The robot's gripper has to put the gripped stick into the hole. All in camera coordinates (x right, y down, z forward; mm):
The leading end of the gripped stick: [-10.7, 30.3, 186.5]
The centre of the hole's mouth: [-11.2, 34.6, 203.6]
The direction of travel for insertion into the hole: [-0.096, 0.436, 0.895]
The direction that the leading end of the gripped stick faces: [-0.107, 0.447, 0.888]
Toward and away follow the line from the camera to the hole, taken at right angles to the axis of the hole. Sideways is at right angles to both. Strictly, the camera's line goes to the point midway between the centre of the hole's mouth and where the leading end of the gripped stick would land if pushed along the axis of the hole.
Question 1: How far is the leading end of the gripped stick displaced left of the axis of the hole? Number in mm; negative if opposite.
1
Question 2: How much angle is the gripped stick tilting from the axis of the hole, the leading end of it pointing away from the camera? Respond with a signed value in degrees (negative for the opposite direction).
-1
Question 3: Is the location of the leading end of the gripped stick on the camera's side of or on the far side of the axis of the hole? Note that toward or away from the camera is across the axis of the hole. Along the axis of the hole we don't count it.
Camera's side
